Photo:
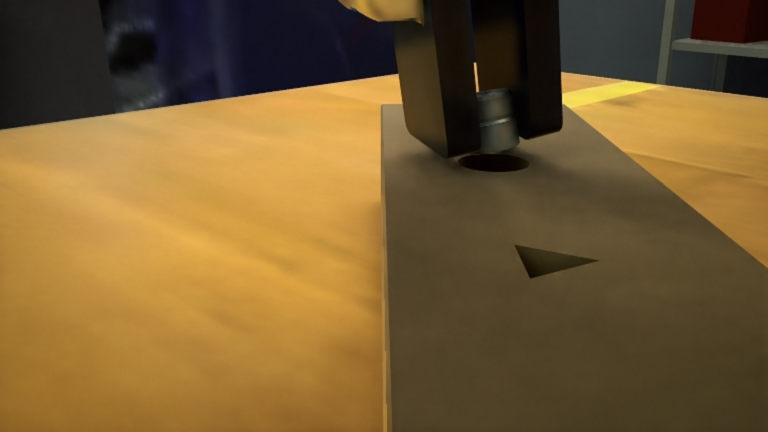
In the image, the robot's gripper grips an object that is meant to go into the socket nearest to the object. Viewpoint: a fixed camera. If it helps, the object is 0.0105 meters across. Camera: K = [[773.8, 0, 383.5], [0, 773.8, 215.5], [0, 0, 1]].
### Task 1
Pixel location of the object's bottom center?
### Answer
(492, 148)
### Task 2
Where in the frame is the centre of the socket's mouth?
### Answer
(493, 162)
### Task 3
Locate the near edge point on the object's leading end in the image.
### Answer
(491, 153)
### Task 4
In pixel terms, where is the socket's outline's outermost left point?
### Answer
(457, 161)
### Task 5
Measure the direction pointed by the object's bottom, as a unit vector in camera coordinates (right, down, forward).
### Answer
[0.19, 0.96, 0.21]
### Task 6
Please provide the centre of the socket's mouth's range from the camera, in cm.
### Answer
15.2 cm
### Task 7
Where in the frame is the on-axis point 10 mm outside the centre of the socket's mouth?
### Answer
(495, 111)
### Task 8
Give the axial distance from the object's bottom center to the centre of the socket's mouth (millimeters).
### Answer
3 mm
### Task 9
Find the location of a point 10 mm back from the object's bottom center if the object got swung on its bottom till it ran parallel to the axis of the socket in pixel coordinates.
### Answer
(495, 97)
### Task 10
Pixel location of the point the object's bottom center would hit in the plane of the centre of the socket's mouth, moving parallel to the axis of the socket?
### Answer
(491, 163)
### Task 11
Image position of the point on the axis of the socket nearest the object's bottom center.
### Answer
(494, 148)
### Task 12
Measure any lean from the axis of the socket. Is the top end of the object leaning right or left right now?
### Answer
Left
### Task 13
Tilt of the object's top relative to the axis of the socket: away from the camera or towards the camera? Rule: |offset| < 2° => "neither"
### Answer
Away
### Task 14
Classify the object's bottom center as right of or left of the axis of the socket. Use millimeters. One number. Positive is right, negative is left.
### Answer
0
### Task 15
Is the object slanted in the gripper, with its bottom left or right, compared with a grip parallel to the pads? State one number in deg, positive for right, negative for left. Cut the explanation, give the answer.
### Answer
0
